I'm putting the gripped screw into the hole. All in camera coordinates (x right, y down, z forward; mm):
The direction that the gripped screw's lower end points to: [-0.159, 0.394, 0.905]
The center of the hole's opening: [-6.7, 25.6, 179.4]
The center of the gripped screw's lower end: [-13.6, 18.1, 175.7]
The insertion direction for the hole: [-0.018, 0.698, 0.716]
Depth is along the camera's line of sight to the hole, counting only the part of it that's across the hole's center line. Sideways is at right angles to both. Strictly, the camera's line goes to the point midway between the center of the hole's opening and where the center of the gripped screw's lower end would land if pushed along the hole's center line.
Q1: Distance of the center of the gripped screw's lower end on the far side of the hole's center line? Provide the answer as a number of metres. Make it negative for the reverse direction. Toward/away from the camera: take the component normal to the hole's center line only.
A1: 0.0033

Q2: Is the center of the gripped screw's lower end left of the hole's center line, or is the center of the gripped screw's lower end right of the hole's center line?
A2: Left

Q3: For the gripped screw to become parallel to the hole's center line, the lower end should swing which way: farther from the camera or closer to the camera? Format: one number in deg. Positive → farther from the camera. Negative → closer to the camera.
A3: -21

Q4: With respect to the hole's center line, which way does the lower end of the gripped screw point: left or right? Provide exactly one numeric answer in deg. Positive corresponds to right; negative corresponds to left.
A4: -7
